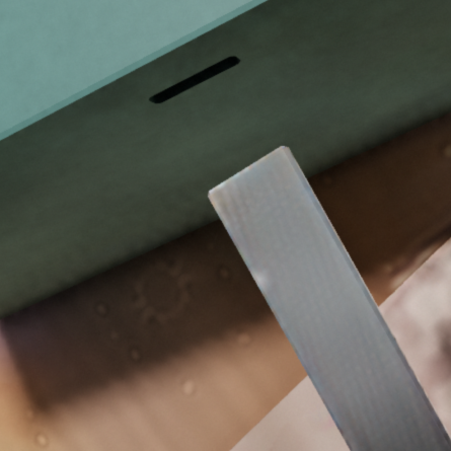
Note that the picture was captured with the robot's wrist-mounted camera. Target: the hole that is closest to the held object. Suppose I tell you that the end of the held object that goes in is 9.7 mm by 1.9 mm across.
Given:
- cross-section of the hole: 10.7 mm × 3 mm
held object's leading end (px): (245, 168)
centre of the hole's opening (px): (194, 80)
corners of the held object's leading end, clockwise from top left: (203, 192), (283, 143), (288, 143), (209, 191)
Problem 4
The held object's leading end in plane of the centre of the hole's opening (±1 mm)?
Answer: no
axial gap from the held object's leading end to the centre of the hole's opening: 12 mm
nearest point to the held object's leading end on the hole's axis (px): (233, 181)
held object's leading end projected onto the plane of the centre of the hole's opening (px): (205, 63)
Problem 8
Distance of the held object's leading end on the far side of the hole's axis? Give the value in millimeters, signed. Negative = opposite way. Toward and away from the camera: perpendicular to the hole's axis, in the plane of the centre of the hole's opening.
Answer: -3
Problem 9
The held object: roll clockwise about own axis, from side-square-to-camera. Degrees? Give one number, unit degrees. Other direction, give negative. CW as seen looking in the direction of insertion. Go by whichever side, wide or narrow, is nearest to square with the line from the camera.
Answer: -14.7
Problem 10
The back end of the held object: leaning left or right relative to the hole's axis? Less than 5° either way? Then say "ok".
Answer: right
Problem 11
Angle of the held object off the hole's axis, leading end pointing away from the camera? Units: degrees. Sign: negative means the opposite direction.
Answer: -7.8
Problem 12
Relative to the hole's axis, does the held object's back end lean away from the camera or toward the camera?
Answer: away
